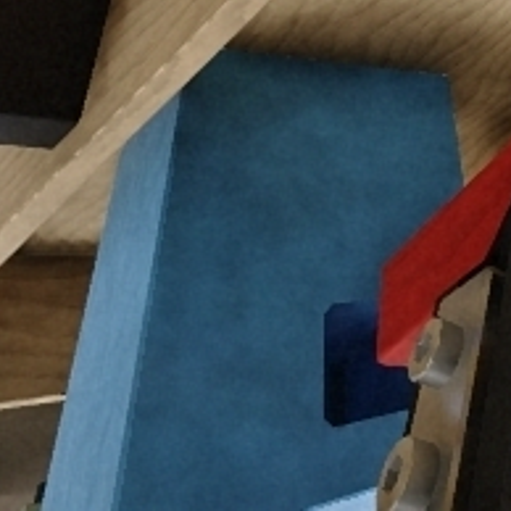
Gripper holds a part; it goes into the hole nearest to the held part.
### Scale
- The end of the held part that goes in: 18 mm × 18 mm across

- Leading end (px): (419, 316)
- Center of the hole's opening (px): (376, 354)
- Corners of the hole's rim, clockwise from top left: (324, 305), (419, 293), (428, 404), (323, 429)
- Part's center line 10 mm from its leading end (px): (450, 288)
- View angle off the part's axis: 40°
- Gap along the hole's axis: 24 mm
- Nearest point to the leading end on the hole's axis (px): (435, 302)
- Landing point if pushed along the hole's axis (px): (359, 369)
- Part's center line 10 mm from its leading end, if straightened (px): (446, 292)
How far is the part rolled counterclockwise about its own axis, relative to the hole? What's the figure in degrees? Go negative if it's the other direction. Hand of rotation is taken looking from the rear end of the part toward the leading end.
-9
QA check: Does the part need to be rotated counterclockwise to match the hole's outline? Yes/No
Yes
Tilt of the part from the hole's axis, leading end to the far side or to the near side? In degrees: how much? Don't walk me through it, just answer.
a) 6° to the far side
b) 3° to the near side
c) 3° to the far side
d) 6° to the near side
d
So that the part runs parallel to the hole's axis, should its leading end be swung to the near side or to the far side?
Far side
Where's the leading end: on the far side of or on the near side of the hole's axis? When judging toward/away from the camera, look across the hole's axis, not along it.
Near side
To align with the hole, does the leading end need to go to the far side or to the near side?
Far side
